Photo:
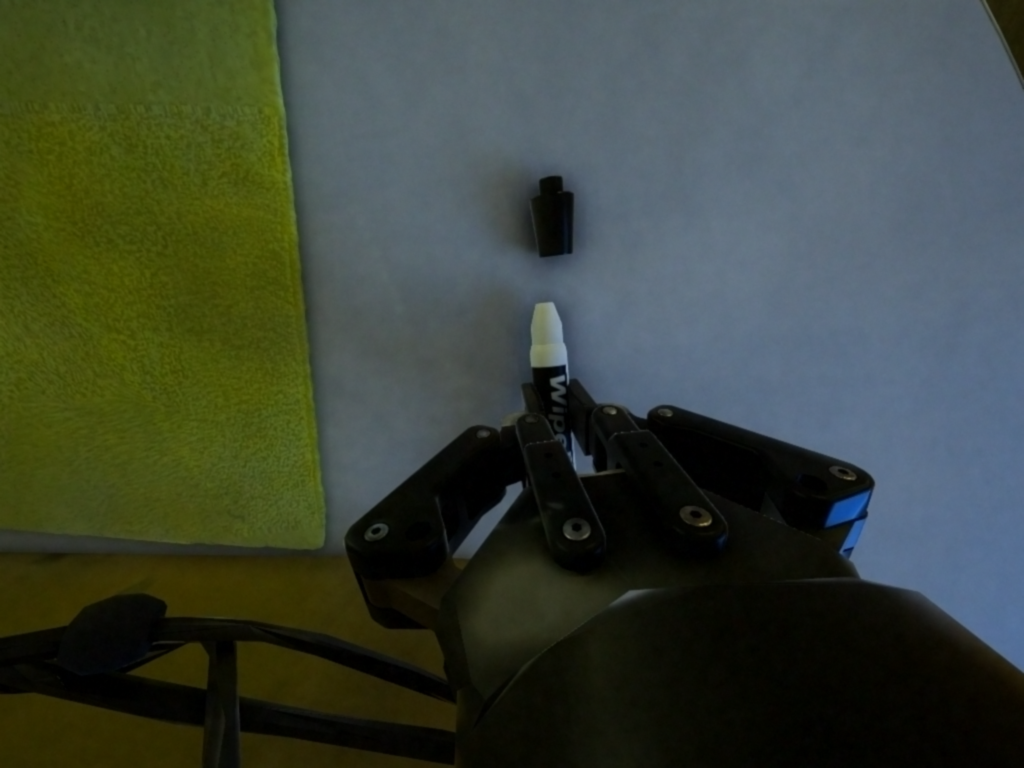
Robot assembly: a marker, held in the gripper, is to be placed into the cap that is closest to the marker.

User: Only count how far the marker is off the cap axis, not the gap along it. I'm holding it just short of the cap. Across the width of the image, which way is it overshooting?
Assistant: To the left.
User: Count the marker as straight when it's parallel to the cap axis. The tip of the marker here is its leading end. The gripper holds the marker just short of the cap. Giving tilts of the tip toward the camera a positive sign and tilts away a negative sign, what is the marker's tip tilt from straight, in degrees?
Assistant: -12.2°
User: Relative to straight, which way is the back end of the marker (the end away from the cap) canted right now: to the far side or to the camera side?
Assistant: Camera side
